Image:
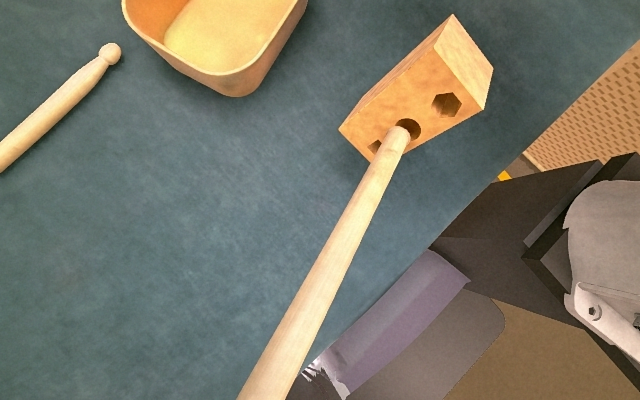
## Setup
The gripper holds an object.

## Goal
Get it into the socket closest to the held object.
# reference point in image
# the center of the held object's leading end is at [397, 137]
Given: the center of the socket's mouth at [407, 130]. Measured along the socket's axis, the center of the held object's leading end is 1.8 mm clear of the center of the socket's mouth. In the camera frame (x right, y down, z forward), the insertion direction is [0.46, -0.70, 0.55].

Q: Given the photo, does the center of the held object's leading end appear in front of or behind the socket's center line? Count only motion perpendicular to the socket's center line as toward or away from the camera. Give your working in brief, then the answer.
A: Leading end at [397, 137], socket at [407, 130]
Gap along the axis ≈ 1.8 mm
Pushed straight in, it lands at [398, 135]
Its miss has a component of 8.6 px away from the viewer
Scale that way ≈ 1.26 px/mm
Offset = 8.6 / 1.26 = 6.8 mm
Answer: Behind
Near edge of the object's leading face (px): [402, 127]
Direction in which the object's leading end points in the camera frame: [0.46, -0.70, 0.55]
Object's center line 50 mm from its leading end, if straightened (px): [372, 185]
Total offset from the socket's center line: 7.7 mm
